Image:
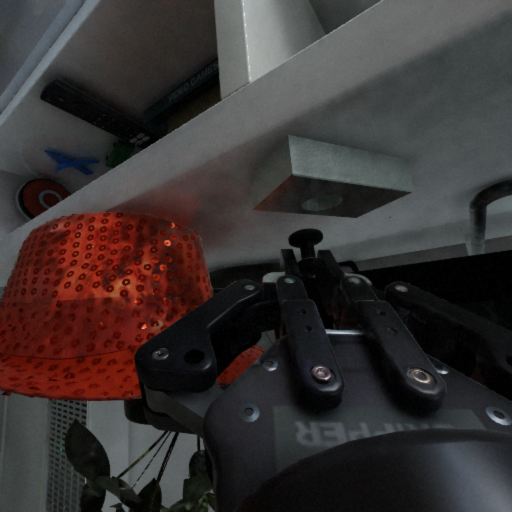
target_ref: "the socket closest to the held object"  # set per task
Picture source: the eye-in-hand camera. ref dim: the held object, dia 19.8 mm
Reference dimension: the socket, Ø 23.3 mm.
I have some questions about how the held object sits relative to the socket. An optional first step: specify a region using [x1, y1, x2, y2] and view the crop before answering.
[220, 150, 360, 290]
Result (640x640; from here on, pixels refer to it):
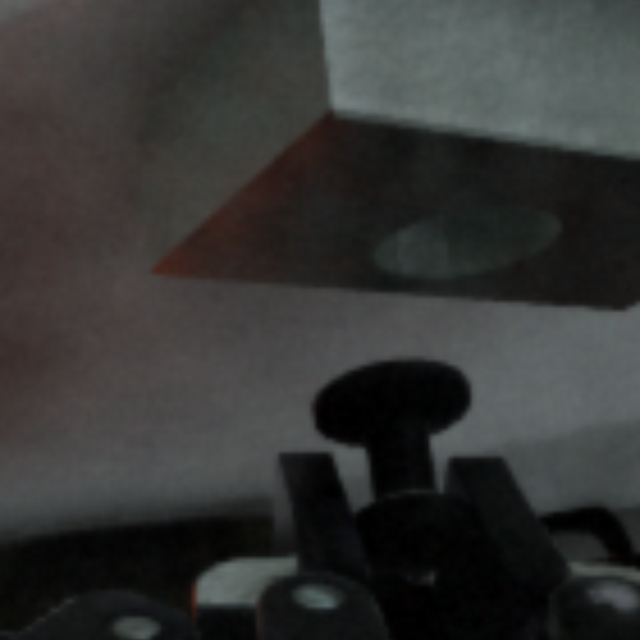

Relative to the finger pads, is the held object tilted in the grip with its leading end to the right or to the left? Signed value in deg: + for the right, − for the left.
-6

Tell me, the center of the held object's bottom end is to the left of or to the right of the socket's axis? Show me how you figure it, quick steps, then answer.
Leading end at [389, 393], socket at [466, 244]
Gap along the axis ≈ 17.6 mm
Pushed straight in, it lands at [373, 262]
Its miss has a component of 94.9 px to the left
Scale that way ≈ 8.0 px/mm
Offset = 94.9 / 8.0 = 11.9 mm
Answer: left

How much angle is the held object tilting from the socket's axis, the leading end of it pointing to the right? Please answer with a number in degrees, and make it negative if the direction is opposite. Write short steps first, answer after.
Leading end at [389, 393]
20 mm back along its center line: [413, 541]
If it were straight, that would be at [408, 549]
The difference has a component of 7.0 px to the right
At about 8.3 px/mm, that's 7.0 / 8.3 = 0.8 mm
Its tail end leans asin(0.8 / 20) = 2° that way, so its leading end points to the left
Answer: -2

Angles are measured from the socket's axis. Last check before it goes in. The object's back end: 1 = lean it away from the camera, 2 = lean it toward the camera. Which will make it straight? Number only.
1

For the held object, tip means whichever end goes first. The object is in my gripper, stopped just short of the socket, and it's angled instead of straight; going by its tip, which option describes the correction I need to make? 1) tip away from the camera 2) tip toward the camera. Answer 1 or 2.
2

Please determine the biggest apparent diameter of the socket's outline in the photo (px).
190 px

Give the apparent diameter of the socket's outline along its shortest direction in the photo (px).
63 px

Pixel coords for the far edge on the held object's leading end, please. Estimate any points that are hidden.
[396, 425]

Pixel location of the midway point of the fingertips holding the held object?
[385, 522]

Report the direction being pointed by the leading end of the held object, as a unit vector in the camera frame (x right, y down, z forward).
[-0.08, -0.92, 0.39]
